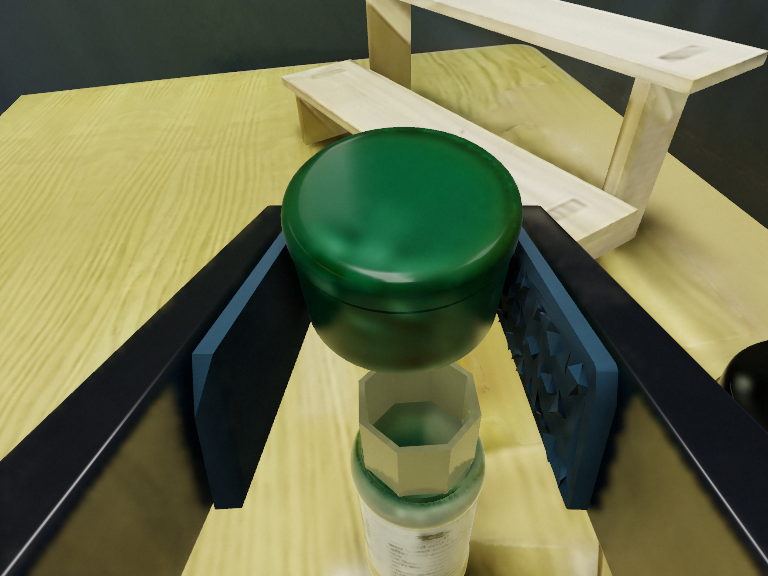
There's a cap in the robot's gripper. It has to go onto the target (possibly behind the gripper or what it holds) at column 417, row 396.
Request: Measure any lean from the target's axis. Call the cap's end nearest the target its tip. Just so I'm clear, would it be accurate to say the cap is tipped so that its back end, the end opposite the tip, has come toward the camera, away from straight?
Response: Yes
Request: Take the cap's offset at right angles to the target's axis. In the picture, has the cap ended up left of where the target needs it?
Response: Yes
